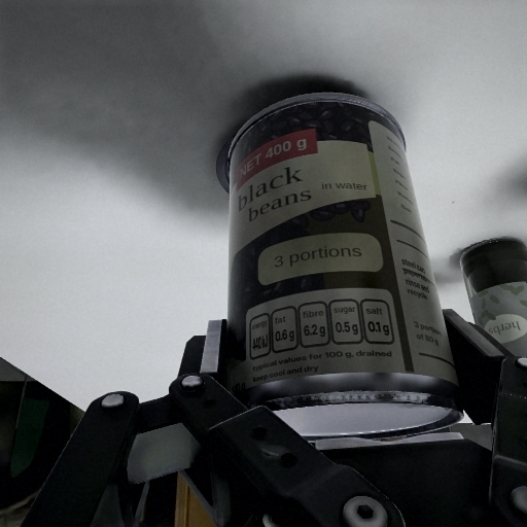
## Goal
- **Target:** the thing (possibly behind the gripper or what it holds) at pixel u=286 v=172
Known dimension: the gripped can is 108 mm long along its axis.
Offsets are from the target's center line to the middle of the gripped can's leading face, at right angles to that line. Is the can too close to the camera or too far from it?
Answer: Too close
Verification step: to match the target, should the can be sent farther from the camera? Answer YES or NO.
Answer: YES
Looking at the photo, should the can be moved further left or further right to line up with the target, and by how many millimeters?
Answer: Further left, 13.4 mm
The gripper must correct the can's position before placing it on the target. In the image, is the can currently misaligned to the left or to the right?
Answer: To the right
